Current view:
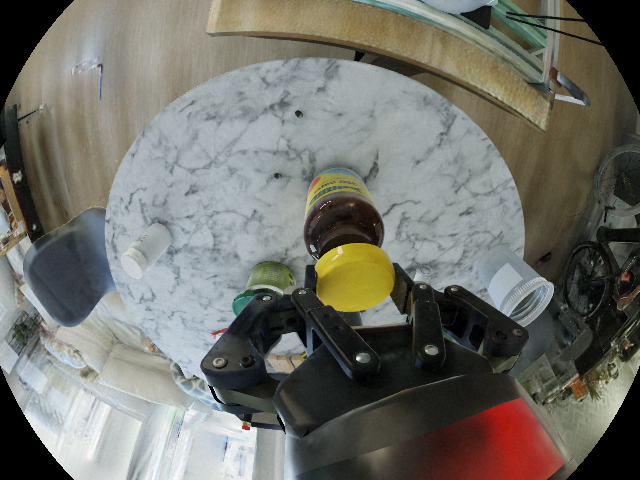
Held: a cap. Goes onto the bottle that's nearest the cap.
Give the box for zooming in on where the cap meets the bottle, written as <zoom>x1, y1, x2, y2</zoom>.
<zoom>270, 190, 430, 350</zoom>
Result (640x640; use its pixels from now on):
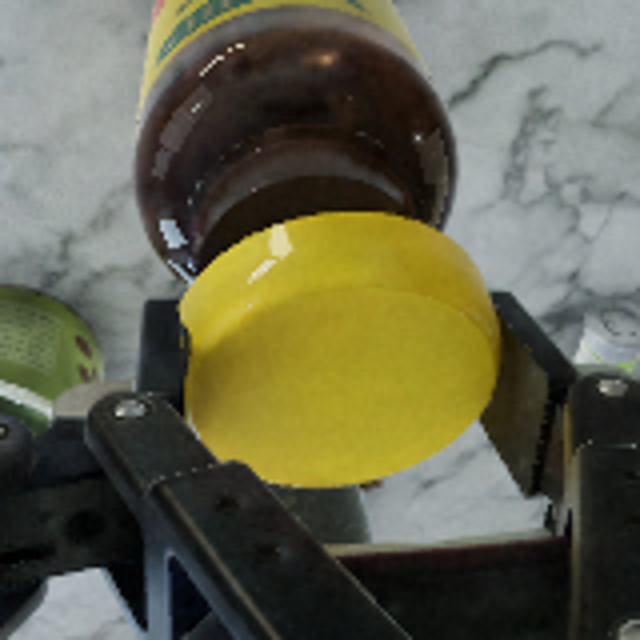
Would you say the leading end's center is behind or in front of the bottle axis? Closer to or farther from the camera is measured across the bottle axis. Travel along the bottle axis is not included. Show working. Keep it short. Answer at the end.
Leading end at (332, 334), bottle at (313, 277)
Gap along the axis ≈ 30.4 mm
Pushed straight on, it lands at (315, 238)
Its miss has a component of 38.0 px toward the viewer
Scale that way ≈ 3.98 px/mm
Offset = 38.0 / 3.98 = 9.5 mm
Answer: in front
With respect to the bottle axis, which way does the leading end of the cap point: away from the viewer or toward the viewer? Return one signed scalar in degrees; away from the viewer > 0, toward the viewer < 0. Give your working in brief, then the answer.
Leading end at (332, 334)
10 mm back along its center line: (340, 377)
If it were straight, that would be at (338, 372)
The difference has a component of 5.6 px away from the viewer
At about 4.35 px/mm, that's 5.6 / 4.35 = 1.3 mm
Its tail end leans asin(1.3 / 10) = 7° that way, so its leading end points toward the viewer
Answer: -7
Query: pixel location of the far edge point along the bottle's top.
(327, 365)
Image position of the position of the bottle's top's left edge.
(196, 297)
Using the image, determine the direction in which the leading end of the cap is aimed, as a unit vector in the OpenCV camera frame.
[-0.03, -0.62, 0.78]
